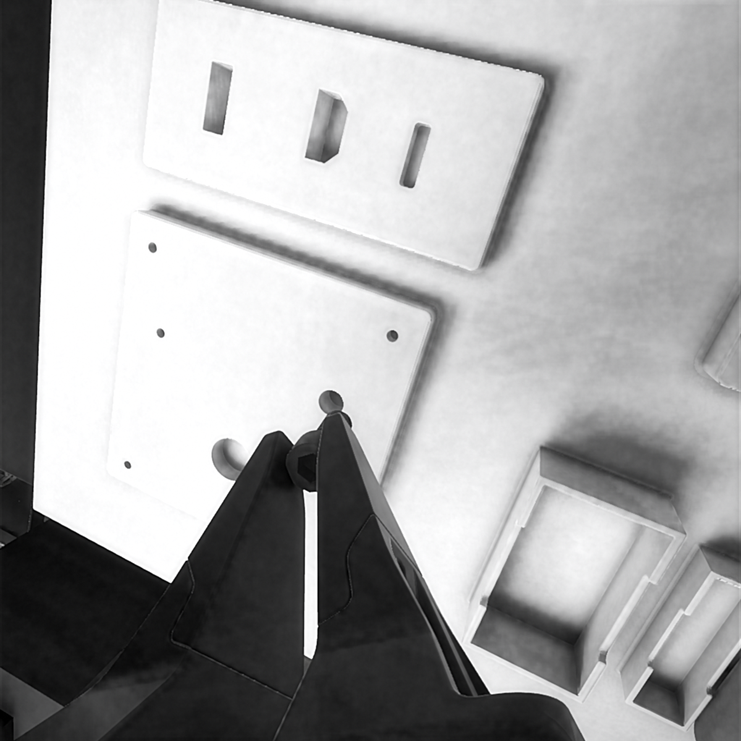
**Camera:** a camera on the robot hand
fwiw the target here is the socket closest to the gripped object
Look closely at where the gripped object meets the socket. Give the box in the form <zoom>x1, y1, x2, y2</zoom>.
<zoom>250, 310, 430, 490</zoom>
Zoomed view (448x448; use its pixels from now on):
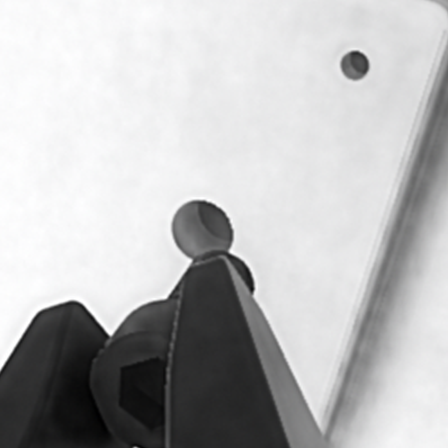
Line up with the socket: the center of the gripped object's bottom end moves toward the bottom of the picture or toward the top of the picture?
down
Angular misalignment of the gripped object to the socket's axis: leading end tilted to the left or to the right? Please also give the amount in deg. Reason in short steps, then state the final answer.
Leading end at x=220, y=282
20 mm back along its center line: x=176, y=356
If it were straight, that would be at x=144, y=353
The difference has a component of 31.4 px to the right
At about 9.35 px/mm, that's 31.4 / 9.35 = 3.4 mm
Its back end leans asin(3.4 / 20) = 10° that way, so its leading end points to the left
Final answer: 10° left
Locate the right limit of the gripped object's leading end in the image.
x=255, y=284
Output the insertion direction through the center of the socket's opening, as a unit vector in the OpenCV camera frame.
[0.32, -0.26, 0.91]
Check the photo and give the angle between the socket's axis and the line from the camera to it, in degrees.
30
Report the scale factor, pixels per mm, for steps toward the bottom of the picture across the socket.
7.0
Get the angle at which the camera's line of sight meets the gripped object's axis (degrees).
25
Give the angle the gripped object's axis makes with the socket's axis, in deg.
10
